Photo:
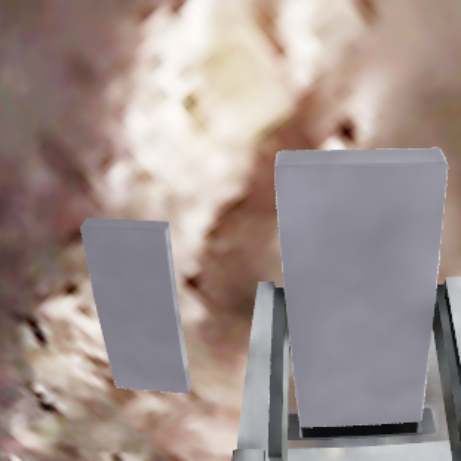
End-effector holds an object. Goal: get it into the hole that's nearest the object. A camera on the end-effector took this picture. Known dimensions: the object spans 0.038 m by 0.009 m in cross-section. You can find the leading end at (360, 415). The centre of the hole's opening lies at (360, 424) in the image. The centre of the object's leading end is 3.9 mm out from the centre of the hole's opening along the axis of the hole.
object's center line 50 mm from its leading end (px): (360, 296)
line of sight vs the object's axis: 38 degrees
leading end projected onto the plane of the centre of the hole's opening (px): (360, 423)
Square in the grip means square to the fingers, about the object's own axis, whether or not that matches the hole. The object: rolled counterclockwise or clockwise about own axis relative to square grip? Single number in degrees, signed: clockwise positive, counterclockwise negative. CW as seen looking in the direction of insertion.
-1
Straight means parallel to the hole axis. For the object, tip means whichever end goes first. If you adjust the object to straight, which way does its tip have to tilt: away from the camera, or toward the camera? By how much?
Toward the camera, 6 degrees
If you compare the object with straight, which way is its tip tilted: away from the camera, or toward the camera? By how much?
Away from the camera, 6 degrees
